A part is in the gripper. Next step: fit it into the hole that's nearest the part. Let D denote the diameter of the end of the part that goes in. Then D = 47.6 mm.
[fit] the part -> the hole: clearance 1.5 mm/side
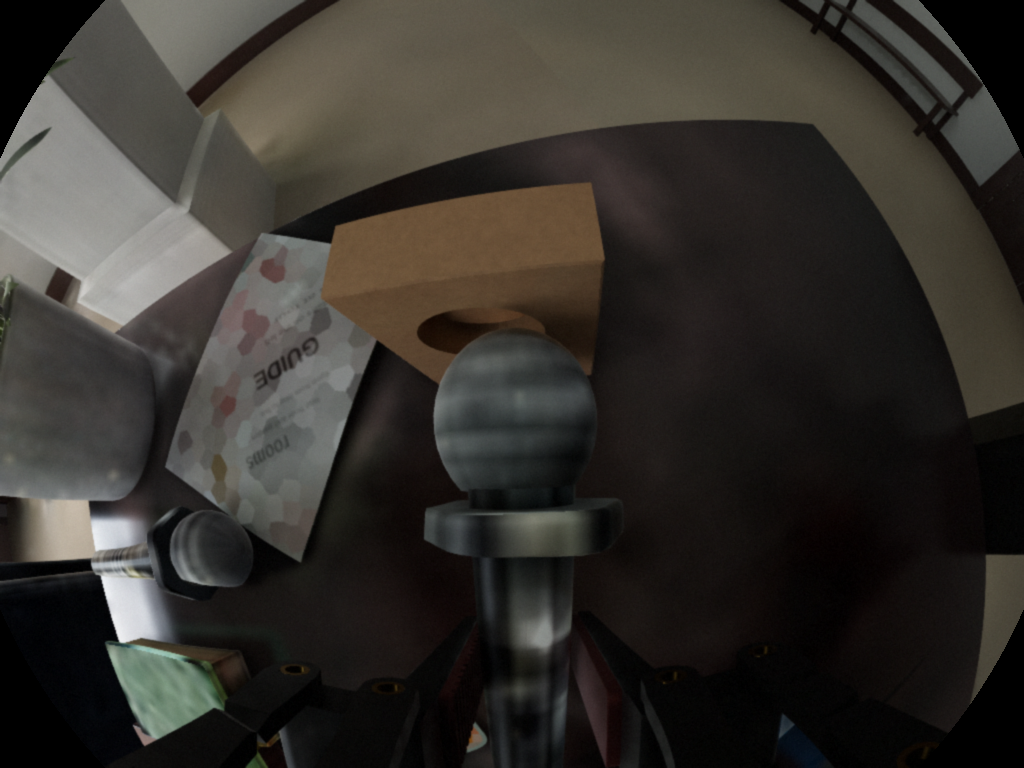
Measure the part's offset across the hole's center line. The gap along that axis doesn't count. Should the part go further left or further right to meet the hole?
left
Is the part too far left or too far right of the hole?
right
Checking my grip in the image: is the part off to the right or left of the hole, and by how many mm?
Right, 11.9 mm
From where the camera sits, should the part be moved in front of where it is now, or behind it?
behind
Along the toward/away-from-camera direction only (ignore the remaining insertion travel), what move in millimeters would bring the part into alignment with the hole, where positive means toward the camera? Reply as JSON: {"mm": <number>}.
{"mm": -15.3}
